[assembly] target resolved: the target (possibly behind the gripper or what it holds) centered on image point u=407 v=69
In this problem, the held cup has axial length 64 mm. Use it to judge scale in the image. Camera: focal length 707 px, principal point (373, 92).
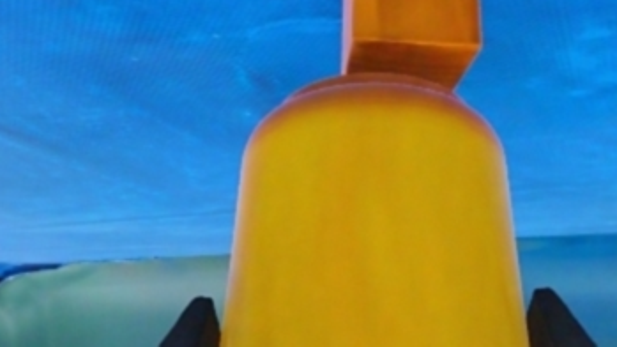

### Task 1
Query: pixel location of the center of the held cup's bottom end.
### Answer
(374, 122)
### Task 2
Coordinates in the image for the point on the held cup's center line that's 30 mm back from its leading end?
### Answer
(374, 274)
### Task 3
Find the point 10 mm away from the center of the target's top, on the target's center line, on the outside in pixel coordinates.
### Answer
(408, 115)
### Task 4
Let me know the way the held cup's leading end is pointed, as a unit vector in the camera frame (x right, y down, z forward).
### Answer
[0.00, -0.86, 0.51]
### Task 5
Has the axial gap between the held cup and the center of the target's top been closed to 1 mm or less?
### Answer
no
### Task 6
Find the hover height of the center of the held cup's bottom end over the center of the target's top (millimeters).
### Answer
12.4 mm
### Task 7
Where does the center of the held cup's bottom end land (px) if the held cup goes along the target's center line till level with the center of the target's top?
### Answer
(374, 64)
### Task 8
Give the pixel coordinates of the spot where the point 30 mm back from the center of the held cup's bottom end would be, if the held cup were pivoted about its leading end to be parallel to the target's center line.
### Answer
(373, 279)
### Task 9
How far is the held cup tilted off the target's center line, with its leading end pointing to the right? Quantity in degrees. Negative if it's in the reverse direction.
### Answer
0
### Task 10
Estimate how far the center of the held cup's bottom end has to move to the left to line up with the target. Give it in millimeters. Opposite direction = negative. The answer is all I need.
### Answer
-6.8
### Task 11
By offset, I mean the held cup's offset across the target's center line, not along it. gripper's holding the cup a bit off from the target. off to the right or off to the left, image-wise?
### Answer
to the left
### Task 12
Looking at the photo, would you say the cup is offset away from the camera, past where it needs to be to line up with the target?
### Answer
No
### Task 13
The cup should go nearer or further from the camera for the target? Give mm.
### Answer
Further, 2.7 mm.
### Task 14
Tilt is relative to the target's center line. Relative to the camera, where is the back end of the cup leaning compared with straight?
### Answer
Toward the camera
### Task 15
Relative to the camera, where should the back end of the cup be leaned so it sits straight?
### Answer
Away from the camera
